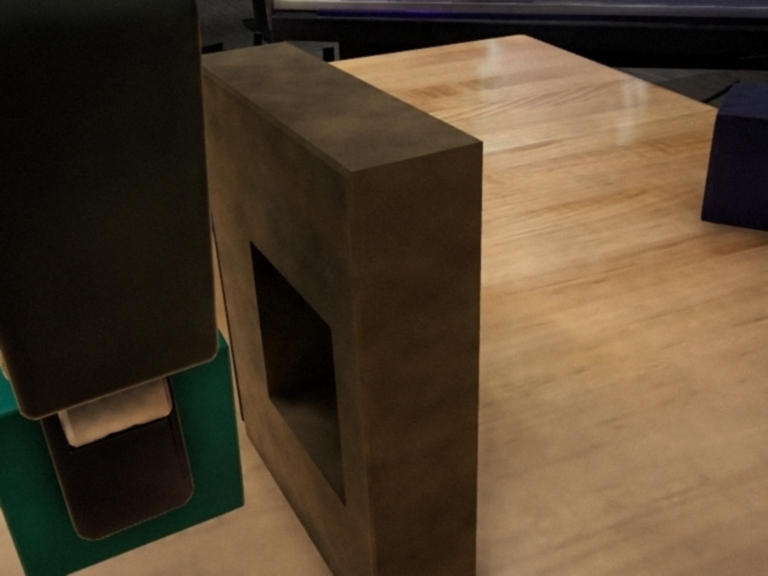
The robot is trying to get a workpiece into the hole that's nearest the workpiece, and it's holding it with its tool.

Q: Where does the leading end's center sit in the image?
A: (201, 365)
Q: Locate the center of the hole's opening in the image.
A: (295, 368)
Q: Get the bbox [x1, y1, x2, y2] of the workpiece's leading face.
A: [158, 226, 246, 507]
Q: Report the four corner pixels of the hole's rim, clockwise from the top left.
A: (247, 237), (330, 327), (346, 509), (269, 398)
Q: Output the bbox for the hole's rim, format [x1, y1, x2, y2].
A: [247, 237, 346, 509]
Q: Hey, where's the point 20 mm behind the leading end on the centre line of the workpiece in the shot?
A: (108, 394)
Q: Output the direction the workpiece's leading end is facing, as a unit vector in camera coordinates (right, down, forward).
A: [0.88, -0.26, 0.40]
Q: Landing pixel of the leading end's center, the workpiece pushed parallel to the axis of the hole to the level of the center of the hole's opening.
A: (291, 337)
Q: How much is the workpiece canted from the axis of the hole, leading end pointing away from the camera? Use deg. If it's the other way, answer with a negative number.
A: +1
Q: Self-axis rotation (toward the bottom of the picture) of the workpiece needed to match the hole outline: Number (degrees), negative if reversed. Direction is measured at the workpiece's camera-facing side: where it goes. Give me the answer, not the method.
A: -8
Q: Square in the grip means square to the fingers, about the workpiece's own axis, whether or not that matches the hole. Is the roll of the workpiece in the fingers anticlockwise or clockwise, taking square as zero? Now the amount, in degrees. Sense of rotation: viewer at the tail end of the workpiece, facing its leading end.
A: 10 degrees clockwise
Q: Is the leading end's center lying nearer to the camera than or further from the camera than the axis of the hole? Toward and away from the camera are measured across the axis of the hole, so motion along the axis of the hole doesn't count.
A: Nearer
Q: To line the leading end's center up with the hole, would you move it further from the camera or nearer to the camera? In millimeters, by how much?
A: 5 mm further
